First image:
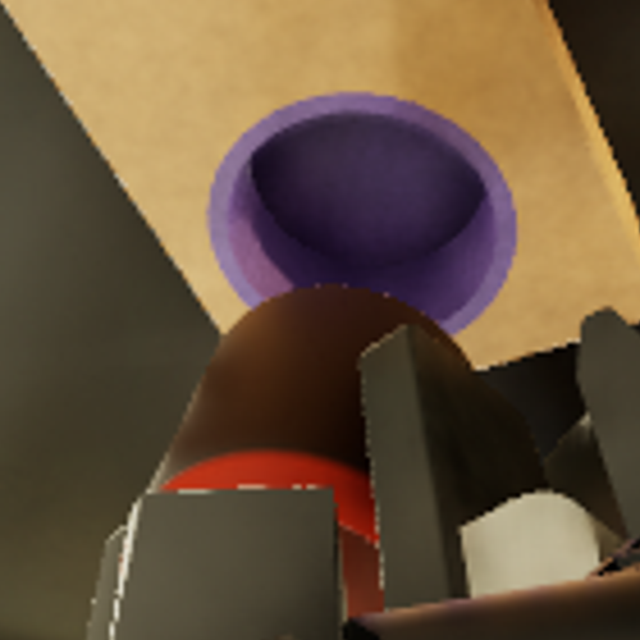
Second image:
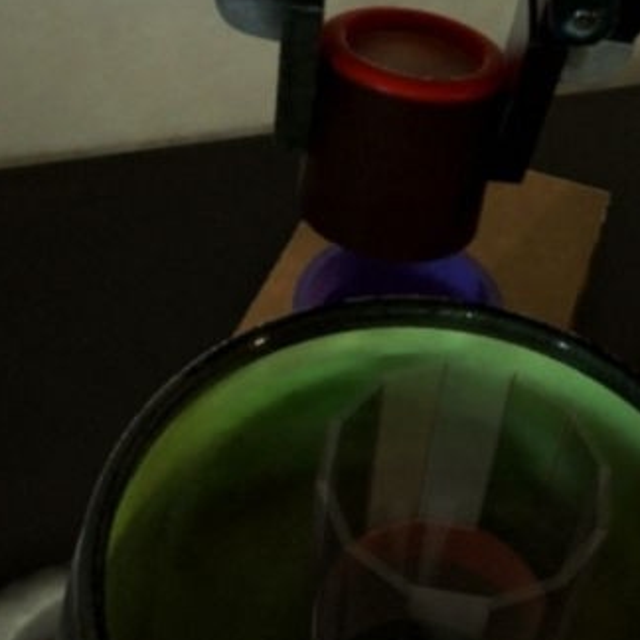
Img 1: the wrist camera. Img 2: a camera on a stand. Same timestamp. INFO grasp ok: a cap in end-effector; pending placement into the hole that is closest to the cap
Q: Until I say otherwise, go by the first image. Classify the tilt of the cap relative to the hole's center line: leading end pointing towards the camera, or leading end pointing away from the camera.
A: Away
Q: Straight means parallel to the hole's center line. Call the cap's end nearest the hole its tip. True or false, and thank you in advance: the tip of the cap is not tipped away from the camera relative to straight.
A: False
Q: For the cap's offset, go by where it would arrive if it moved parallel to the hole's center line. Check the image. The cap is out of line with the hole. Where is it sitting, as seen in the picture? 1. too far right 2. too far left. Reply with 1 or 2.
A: 1
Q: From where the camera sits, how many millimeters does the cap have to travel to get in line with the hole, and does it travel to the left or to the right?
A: 1.1 mm, to the left
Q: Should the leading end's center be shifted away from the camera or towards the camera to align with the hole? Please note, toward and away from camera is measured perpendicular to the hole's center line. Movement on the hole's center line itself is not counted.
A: Towards
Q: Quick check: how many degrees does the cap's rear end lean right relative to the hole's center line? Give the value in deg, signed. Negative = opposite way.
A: -5
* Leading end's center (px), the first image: [343, 414]
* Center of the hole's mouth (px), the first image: [358, 234]
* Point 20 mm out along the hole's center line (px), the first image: [348, 310]
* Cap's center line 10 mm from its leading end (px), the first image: [332, 456]
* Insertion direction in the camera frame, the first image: [0.14, -0.50, 0.86]
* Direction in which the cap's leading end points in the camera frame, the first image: [0.21, -0.33, 0.92]
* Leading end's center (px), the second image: [387, 210]
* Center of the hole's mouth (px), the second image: [398, 303]
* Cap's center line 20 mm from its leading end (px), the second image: [403, 125]
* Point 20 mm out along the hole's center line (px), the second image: [406, 241]
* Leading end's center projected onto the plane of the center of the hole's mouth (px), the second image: [377, 319]
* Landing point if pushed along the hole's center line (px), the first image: [360, 272]
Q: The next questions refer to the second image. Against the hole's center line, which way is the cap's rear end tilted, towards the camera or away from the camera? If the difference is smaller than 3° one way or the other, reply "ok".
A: Away
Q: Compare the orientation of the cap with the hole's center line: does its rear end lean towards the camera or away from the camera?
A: Away
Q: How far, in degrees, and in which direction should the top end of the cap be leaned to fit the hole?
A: 4° to the left
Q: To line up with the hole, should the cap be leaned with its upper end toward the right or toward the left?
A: Its upper end should be leaned toward the left.
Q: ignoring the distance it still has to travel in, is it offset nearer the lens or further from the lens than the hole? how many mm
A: nearer the lens, 5.8 mm
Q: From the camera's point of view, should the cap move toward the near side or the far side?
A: Toward the far side.
